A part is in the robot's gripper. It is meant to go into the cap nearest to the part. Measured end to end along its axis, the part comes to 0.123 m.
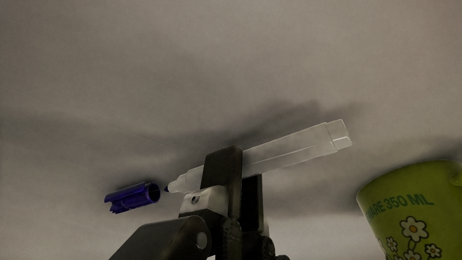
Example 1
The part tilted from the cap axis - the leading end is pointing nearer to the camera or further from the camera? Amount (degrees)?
14° further
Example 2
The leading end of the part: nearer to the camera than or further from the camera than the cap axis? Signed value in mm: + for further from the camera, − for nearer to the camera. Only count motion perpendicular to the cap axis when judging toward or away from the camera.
-5
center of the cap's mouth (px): [154, 192]
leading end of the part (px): [164, 190]
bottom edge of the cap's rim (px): [156, 201]
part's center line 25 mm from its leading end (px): [189, 182]
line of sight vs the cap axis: 52°
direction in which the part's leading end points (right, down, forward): [-0.81, 0.35, 0.47]
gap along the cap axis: 12 mm
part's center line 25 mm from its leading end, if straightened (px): [195, 181]
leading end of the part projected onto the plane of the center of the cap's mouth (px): [150, 193]
